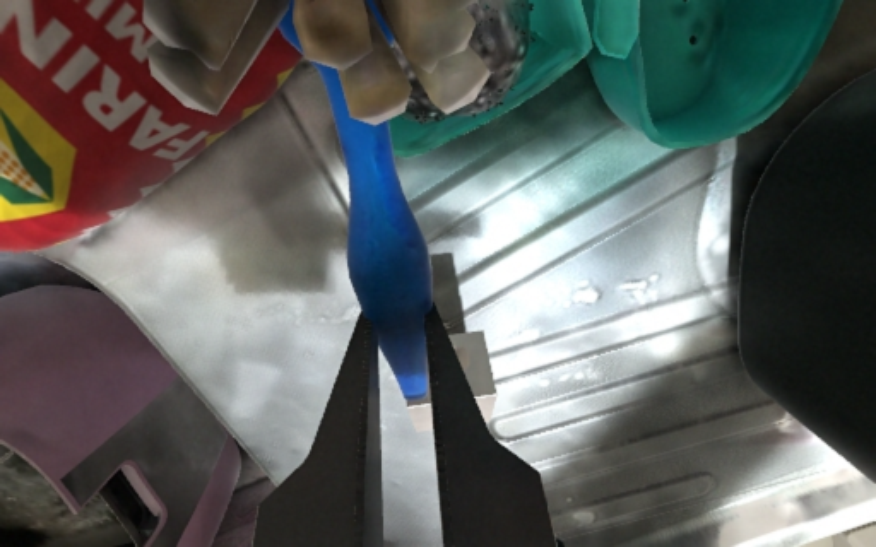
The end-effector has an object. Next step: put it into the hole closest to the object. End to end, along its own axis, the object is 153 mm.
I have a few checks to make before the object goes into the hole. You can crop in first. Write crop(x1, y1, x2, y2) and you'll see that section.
crop(300, 310, 490, 500)
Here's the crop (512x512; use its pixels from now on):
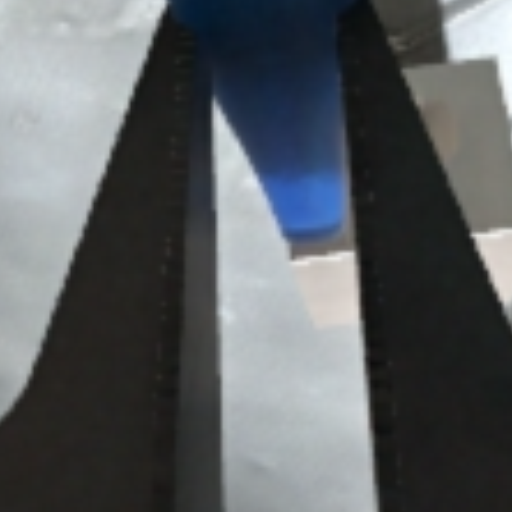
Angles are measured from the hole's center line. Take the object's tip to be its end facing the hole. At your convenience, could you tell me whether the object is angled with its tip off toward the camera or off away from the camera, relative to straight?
Away
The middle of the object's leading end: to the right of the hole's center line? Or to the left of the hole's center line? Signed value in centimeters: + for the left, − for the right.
+1.54
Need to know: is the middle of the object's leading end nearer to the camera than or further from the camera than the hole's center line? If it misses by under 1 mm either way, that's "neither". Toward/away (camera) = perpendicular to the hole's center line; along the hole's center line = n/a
nearer
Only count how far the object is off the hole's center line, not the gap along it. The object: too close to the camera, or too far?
Too close
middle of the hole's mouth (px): (408, 134)
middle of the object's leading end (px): (313, 224)
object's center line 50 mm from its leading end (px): (287, 112)
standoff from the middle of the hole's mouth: 1.72 cm
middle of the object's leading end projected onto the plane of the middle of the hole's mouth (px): (323, 259)
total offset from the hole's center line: 2.31 cm
